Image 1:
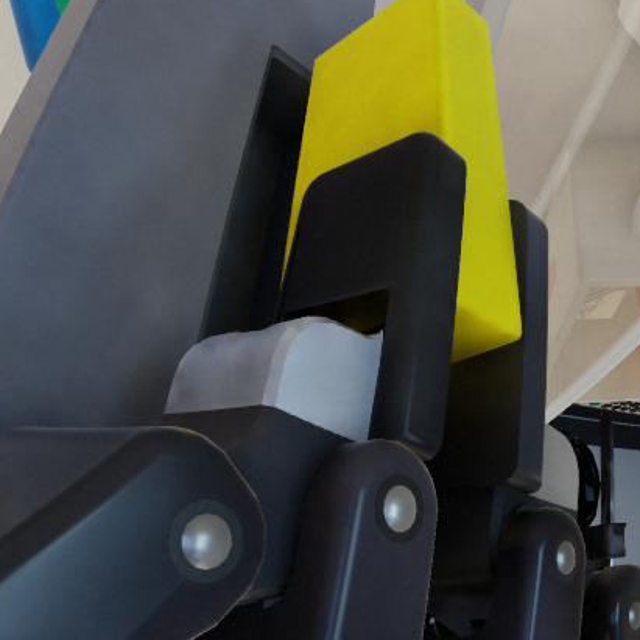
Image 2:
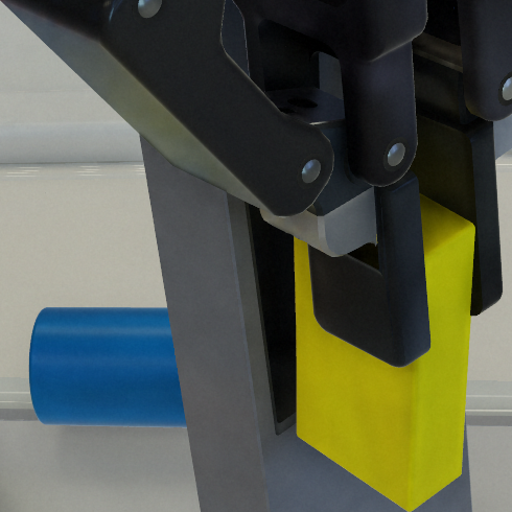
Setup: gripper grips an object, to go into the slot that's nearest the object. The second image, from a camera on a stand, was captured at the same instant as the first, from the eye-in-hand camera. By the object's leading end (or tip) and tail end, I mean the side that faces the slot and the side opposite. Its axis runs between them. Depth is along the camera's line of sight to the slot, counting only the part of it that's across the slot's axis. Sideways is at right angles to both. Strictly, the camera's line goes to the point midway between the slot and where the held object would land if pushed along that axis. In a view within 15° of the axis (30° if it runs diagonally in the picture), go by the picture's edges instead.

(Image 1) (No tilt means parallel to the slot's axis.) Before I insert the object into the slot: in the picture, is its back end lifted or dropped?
Lifted
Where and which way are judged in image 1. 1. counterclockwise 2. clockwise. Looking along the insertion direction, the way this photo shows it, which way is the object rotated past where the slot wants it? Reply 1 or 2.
2
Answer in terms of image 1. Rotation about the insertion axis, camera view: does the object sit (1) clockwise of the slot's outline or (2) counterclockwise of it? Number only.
1
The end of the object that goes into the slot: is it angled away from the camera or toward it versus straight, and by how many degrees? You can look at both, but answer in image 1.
Toward the camera, 4°
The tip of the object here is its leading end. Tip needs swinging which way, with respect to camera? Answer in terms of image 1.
Away from the camera.
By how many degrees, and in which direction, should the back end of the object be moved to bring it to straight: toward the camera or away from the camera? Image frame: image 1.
4°, toward the camera
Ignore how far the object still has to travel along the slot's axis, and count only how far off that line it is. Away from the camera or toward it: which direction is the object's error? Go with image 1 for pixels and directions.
Away from the camera.
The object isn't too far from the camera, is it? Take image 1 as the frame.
Yes, it is.
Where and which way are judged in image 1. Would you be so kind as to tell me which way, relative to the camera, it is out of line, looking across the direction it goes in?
Away from the camera
